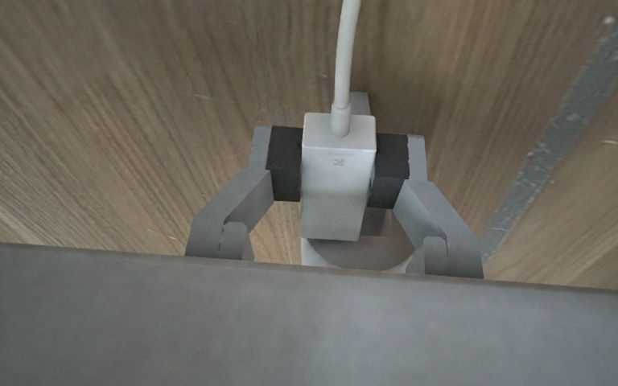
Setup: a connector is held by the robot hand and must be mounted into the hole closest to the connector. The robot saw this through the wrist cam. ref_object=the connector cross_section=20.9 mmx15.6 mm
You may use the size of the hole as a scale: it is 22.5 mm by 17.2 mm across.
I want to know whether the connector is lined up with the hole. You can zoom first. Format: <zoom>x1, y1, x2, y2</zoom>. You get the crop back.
<zoom>240, 30, 510, 300</zoom>
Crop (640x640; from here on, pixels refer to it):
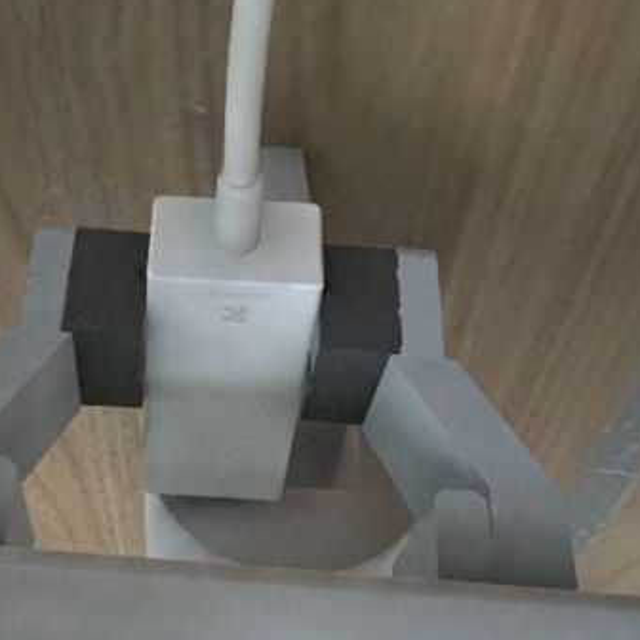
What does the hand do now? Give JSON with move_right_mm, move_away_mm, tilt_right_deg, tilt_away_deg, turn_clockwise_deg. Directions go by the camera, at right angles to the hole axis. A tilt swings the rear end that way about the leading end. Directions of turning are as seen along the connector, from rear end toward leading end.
{"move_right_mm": 11.6, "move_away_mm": 6.4, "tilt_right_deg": 0, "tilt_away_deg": -2, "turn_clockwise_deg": -1}
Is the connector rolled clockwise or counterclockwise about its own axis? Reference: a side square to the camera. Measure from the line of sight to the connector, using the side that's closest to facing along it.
Counterclockwise
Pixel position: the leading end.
[213, 455]
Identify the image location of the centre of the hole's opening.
[289, 440]
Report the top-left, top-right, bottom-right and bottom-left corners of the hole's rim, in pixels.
[220, 394], [355, 398], [363, 490], [219, 485]
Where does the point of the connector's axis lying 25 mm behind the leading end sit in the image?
[222, 359]
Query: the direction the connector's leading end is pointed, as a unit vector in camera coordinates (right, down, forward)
[-0.01, 0.58, 0.81]
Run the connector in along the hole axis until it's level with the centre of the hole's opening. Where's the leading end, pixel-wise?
[213, 464]
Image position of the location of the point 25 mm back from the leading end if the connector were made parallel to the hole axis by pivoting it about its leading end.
[221, 363]
